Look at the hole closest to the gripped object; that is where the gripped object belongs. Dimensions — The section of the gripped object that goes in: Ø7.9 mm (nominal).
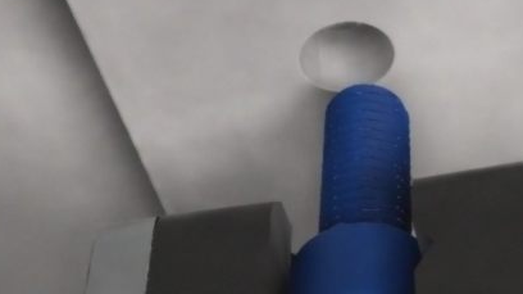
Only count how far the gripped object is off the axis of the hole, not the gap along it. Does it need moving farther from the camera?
No.

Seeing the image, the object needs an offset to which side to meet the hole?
The left

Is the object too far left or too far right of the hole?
right

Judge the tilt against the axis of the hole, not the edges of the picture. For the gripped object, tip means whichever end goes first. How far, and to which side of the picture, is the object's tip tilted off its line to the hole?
5° to the right

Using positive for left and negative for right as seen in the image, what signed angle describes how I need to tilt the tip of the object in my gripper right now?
5°

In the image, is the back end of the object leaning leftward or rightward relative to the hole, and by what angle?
Leftward, 5°

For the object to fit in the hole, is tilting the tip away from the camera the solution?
No

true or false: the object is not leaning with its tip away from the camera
false
